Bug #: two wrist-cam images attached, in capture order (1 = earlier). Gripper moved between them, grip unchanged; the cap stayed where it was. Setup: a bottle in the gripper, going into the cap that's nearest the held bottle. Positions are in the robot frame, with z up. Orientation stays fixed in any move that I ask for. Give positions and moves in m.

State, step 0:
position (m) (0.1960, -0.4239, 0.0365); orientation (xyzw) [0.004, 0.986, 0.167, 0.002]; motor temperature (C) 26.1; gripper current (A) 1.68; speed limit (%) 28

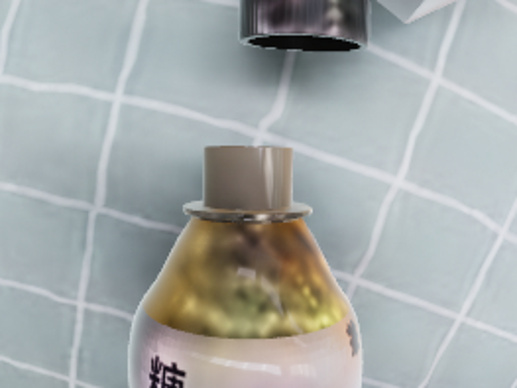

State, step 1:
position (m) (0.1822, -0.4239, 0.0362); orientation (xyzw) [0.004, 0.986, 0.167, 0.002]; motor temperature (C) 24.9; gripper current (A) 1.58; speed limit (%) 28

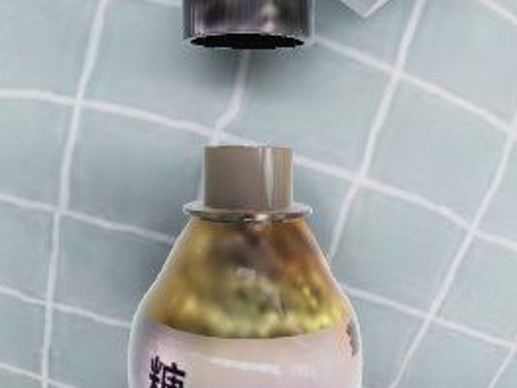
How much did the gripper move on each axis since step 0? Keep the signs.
(-0.0138, 0.0000, -0.0003)
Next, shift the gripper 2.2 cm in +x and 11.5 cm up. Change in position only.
(0.0220, 0.0000, 0.1150)
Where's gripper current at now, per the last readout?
1.58 A
